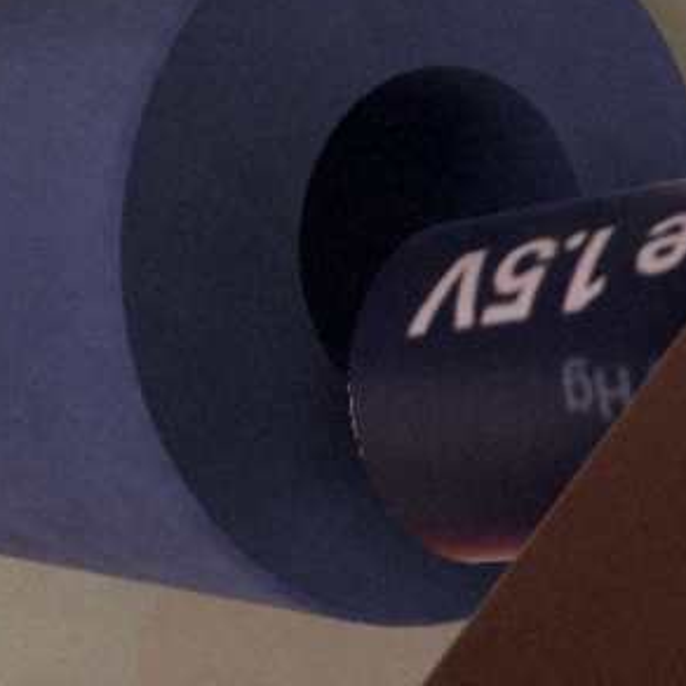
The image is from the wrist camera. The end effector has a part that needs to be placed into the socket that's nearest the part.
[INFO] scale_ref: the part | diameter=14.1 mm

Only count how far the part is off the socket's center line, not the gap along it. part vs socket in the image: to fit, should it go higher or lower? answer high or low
high
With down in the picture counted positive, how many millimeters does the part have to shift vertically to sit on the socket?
-6 mm
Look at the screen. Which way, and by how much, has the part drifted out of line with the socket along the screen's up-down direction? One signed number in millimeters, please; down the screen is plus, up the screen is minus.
+6 mm
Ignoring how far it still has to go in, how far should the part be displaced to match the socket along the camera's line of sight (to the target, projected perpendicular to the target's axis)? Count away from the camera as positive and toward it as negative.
+5 mm
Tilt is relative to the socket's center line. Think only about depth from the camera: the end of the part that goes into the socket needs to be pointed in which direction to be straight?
Away from the camera
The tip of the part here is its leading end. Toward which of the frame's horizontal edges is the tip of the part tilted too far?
Toward the bottom edge
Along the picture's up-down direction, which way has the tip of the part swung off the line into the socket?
Downward
